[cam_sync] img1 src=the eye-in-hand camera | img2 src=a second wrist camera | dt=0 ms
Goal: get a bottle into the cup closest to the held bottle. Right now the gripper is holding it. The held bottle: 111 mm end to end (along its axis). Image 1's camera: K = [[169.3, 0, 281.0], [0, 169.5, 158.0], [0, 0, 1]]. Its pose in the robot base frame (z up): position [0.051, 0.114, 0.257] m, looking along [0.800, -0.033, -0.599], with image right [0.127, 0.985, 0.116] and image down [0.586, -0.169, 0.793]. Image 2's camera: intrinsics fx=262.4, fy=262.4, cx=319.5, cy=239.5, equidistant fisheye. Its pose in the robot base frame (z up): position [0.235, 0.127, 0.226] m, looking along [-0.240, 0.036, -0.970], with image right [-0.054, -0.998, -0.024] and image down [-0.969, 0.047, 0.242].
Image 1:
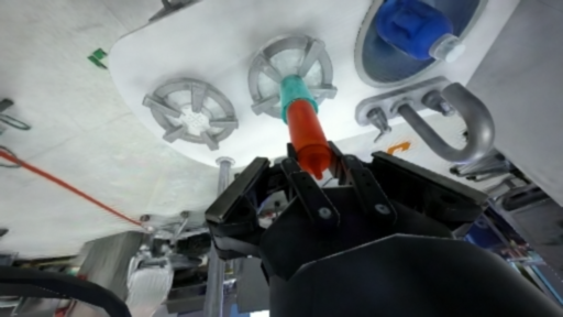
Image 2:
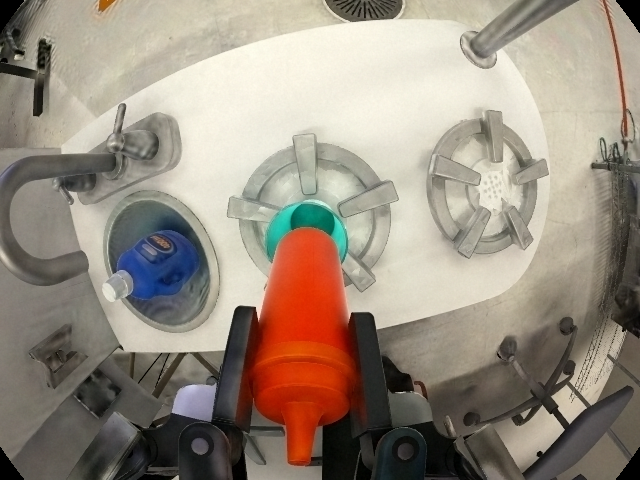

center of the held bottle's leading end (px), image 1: (300, 112)
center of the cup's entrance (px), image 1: (299, 114)
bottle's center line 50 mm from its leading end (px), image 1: (306, 134)
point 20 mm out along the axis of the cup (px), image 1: (302, 124)
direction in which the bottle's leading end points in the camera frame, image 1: [-0.05, -0.66, 0.75]
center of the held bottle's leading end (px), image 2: (307, 255)
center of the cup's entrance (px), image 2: (306, 243)
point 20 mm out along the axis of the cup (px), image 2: (303, 254)
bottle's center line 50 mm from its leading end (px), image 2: (304, 315)
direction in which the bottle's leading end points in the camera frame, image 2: [-0.02, -0.44, 0.90]
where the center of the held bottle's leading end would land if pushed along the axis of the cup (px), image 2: (307, 253)
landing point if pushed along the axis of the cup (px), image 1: (299, 110)
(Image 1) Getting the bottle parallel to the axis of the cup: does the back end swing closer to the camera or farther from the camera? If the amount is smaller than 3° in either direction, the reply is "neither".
farther
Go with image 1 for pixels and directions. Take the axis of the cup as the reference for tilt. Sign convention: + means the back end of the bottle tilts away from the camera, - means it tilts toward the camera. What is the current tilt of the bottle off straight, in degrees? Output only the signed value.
-12
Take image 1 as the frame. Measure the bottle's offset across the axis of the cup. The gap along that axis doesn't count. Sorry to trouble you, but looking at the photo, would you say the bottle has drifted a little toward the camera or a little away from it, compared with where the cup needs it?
toward
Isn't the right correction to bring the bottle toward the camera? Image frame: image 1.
No
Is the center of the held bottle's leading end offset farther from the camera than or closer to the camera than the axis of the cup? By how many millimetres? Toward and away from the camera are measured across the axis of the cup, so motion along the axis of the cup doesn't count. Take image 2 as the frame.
farther, 5.2 mm
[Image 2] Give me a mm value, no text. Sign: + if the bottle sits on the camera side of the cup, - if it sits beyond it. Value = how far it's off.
-5.2
